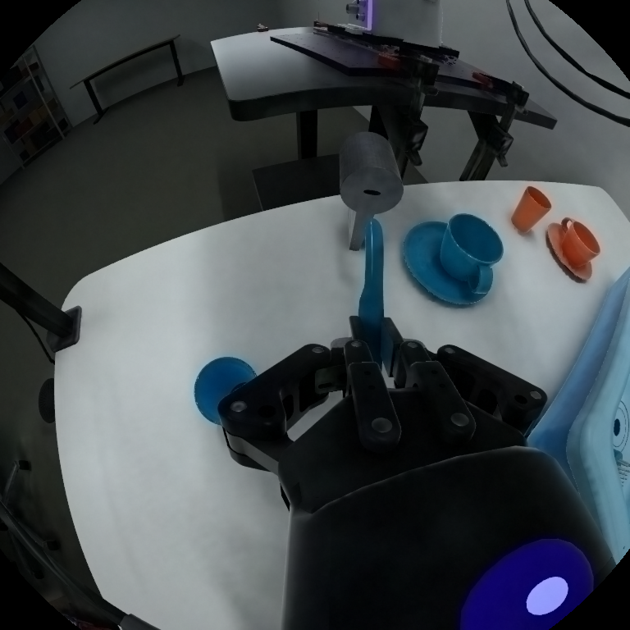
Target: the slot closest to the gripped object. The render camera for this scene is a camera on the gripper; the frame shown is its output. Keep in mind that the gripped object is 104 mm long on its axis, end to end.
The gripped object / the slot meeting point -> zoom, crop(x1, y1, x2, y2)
crop(300, 130, 440, 270)
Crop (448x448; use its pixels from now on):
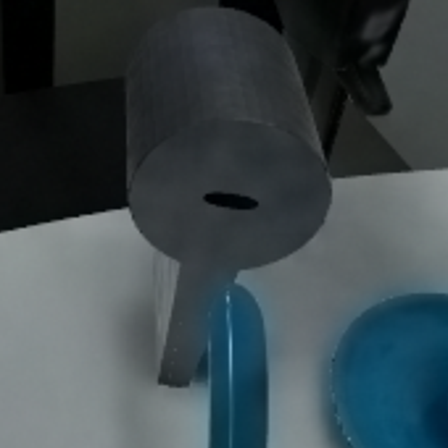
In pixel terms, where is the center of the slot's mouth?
[230, 201]
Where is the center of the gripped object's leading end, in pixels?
[235, 285]
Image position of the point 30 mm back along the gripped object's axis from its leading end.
[236, 426]
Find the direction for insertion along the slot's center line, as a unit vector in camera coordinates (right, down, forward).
[0.05, -0.91, 0.41]
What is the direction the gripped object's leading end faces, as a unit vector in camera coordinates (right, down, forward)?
[0.04, -1.00, 0.03]
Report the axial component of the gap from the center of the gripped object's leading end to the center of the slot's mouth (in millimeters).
34 mm
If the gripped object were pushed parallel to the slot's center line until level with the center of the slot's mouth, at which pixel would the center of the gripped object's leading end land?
[222, 185]
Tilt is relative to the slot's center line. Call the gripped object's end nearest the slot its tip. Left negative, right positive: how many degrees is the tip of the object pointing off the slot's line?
5°
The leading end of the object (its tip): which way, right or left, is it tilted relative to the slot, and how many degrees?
Right, 5°
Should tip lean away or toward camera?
away
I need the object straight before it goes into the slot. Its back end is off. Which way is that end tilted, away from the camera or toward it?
Away from the camera.
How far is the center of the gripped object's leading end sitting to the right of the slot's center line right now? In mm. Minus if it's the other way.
-1
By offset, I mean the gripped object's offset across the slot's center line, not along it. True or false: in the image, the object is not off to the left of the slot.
False
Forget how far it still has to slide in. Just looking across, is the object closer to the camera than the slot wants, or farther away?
closer
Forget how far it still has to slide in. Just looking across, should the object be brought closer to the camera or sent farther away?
farther away
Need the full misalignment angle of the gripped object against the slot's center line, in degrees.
23 deg
